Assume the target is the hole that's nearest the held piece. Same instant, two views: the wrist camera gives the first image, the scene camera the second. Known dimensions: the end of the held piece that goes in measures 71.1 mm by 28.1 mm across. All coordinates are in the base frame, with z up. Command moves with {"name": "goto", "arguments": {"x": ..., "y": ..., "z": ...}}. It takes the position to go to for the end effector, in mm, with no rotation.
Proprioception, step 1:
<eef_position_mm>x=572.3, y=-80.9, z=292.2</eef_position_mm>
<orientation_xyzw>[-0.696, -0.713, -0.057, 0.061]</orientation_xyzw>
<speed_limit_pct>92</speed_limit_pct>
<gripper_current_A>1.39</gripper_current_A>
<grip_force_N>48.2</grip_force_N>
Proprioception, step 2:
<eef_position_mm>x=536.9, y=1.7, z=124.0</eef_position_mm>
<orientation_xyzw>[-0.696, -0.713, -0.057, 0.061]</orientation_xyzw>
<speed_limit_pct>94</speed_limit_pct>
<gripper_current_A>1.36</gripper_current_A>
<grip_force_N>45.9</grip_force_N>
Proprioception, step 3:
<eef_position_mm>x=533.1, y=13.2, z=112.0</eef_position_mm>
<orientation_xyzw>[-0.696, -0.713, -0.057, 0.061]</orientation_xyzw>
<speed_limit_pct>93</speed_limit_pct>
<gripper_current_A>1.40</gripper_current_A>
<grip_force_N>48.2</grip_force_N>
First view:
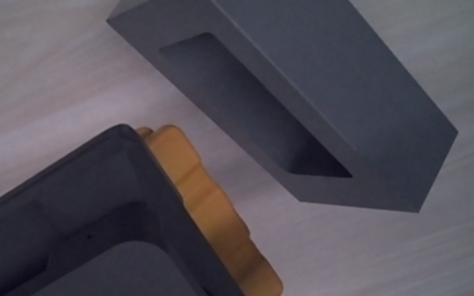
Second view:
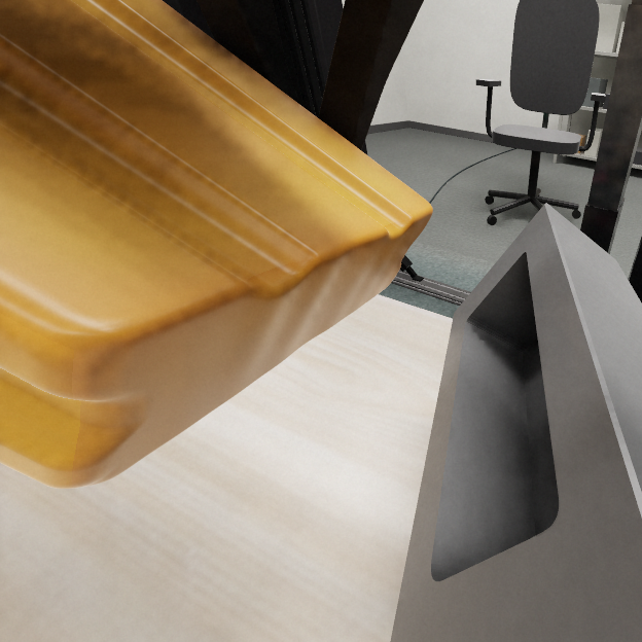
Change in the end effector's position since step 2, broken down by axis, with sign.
x=-3.8, y=11.5, z=-12.0
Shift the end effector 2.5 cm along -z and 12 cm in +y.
{"name": "goto", "arguments": {"x": 533.1, "y": 133.2, "z": 87.0}}
